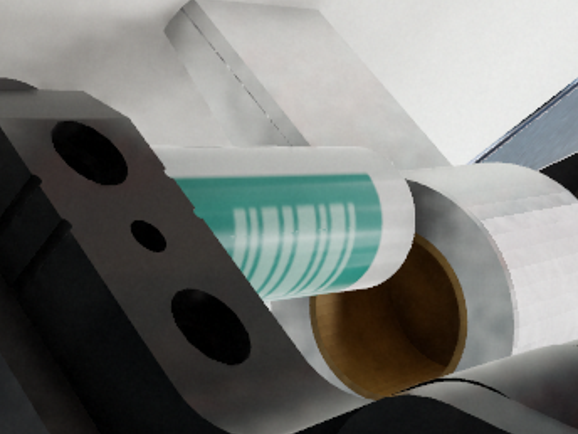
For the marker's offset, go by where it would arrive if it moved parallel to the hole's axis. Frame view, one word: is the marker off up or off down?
up
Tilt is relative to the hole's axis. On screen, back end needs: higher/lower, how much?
Lower, 3°
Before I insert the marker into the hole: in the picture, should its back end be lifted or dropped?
Dropped
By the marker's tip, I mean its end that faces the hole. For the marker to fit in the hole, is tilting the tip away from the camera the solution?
Yes
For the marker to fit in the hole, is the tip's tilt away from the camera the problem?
No
